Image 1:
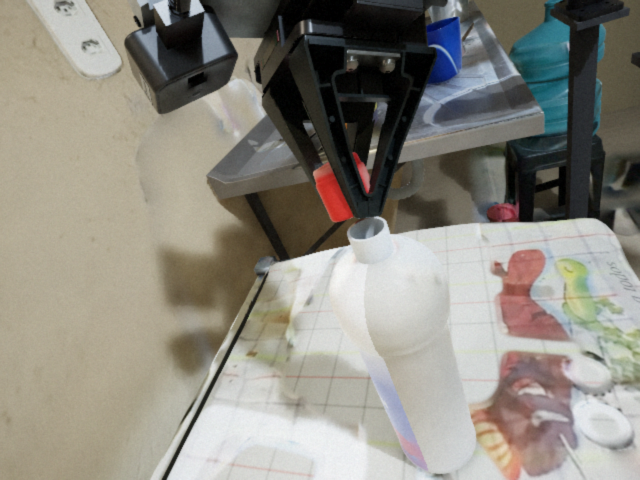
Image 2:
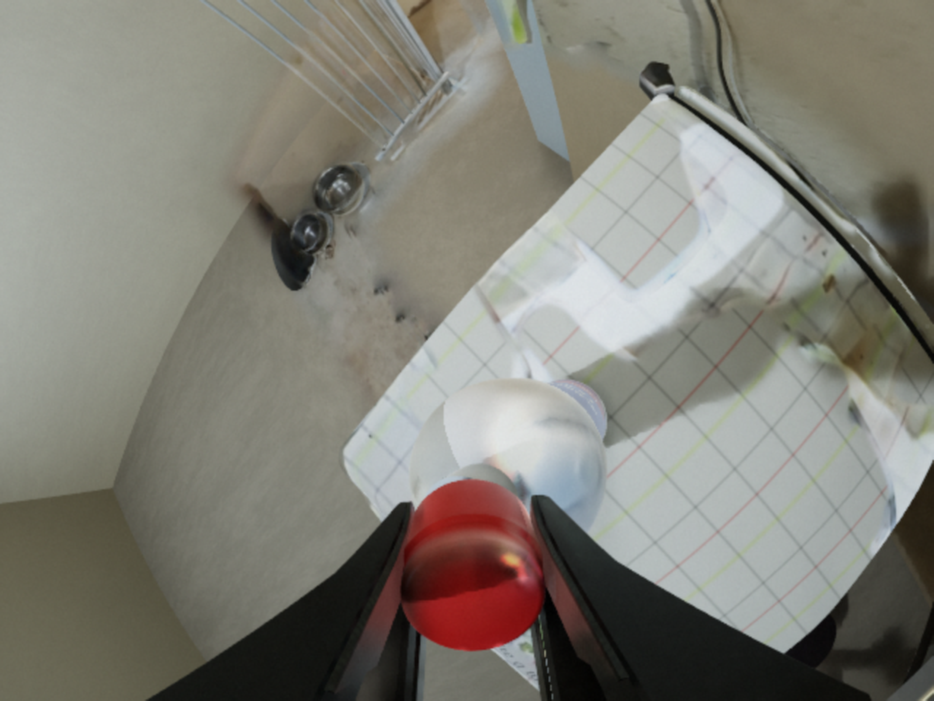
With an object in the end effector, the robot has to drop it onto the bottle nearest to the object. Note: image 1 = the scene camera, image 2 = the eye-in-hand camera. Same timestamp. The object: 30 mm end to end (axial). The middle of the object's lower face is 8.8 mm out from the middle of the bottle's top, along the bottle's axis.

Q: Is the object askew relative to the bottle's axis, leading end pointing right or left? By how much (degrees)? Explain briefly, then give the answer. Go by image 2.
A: Leading end at (471, 532)
30 mm back along its center line: (473, 604)
If it were straight, that would be at (413, 588)
The difference has a component of 57.3 px right
At about 5.5 px/mm, that's 57.3 / 5.5 = 10.4 mm
Its rear end leans asin(10.4 / 30) = 20° that way, so its leading end points left
So: 20° left
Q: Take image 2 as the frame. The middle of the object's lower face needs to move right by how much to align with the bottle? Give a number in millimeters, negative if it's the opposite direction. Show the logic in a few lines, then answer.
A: Leading end at (471, 532), bottle at (461, 516)
Gap along the axis ≈ 8.8 mm
Pushed straight on, it lands at (483, 520)
Its miss has a component of 21.7 px right
Scale that way ≈ 3.72 px/mm
Offset = 21.7 / 3.72 = 5.8 mm
So: -5.8
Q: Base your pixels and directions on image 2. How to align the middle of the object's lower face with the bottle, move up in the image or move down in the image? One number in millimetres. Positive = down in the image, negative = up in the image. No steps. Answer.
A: -0.3
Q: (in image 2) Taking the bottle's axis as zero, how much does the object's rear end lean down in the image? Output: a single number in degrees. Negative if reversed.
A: 4
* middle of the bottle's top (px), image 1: (366, 228)
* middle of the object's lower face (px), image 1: (356, 211)
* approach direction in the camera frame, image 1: [0.34, 0.78, 0.53]
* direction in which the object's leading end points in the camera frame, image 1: [0.43, 0.88, 0.19]
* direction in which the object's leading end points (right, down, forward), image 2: [0.00, -0.02, 1.00]
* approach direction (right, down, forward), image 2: [0.34, 0.05, 0.94]
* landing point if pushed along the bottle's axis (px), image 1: (360, 224)
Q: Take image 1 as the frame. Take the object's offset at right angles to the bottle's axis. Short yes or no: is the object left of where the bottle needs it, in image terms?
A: Yes
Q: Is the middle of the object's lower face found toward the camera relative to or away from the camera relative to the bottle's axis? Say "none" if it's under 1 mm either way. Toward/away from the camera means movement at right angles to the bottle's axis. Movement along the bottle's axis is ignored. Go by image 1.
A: away
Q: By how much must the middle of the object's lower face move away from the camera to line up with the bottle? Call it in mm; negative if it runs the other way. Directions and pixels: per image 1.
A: -5.4
